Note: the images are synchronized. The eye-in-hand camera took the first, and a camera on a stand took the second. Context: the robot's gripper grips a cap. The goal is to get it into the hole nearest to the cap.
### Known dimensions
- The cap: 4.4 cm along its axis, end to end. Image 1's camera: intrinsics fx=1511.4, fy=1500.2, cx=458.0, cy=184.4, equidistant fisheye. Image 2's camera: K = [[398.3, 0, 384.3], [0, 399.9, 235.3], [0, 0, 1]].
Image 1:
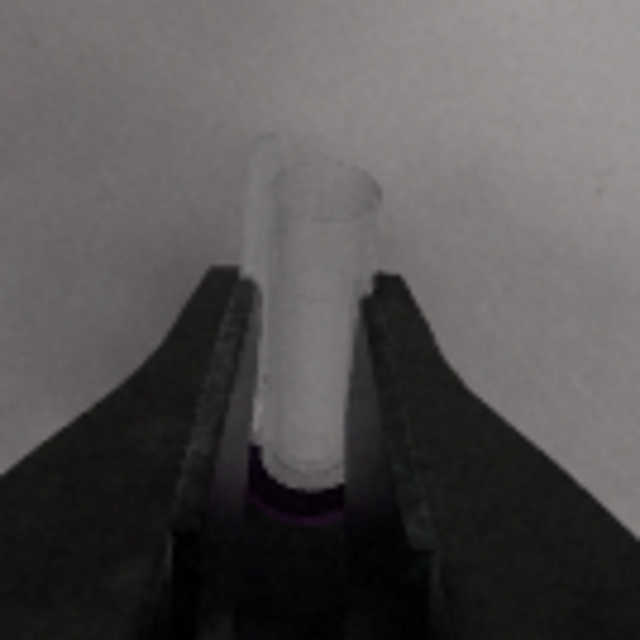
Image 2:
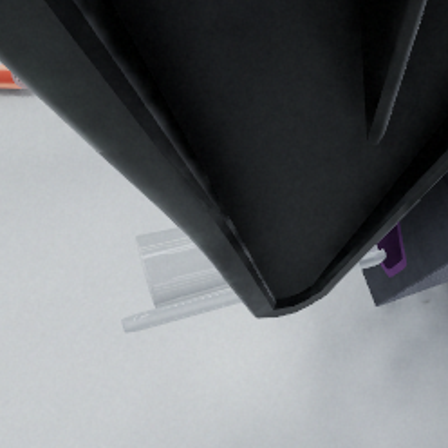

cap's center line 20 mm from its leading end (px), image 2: (271, 251)
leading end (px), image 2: (368, 226)
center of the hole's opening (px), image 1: (291, 467)
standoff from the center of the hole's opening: 2.0 mm
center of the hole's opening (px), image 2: (378, 224)

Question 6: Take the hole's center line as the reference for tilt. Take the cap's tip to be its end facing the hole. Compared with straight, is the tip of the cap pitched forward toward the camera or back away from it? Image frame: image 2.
The tip is pitched forward toward the camera.
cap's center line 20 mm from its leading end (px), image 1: (303, 327)
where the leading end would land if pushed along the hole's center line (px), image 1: (295, 463)
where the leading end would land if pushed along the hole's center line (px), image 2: (376, 225)
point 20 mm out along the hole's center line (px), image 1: (295, 349)
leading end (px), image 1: (295, 452)
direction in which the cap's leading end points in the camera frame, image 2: [0.85, -0.23, 0.48]
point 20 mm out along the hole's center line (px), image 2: (284, 245)

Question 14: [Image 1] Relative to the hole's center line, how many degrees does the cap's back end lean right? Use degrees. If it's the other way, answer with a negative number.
1
